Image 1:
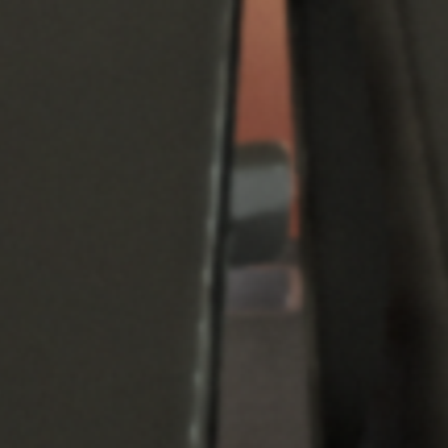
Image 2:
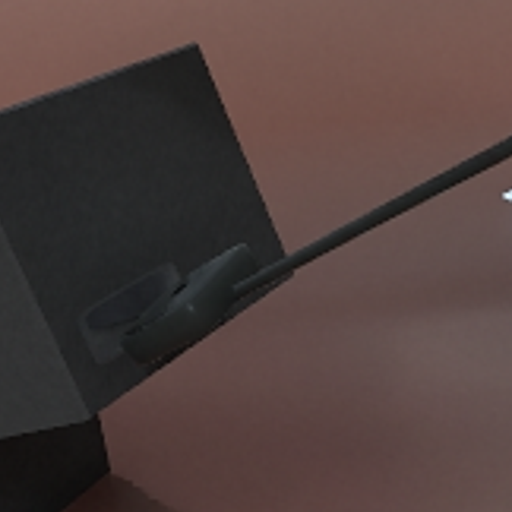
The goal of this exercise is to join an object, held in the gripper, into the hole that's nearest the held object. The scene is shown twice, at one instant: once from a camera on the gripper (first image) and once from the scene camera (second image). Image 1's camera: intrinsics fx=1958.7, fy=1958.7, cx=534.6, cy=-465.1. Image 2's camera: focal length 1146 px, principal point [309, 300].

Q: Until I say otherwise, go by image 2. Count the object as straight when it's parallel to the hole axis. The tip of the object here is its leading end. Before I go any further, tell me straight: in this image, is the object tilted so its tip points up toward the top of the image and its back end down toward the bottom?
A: No

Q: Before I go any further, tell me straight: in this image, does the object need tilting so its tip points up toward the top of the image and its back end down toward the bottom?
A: Yes

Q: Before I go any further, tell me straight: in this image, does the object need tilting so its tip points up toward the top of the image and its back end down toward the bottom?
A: Yes

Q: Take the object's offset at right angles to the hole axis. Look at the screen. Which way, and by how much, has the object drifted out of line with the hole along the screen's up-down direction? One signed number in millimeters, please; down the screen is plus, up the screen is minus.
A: +1.6 mm

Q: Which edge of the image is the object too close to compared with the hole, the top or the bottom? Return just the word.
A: bottom

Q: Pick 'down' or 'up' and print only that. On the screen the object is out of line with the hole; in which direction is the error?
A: down

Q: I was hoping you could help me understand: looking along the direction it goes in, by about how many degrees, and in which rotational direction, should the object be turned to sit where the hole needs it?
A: 10° clockwise

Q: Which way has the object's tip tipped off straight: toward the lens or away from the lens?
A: Away from the lens, by 5°.

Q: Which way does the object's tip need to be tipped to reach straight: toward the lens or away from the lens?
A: Toward the lens, by 5°.

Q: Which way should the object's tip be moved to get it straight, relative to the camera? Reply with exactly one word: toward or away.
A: toward
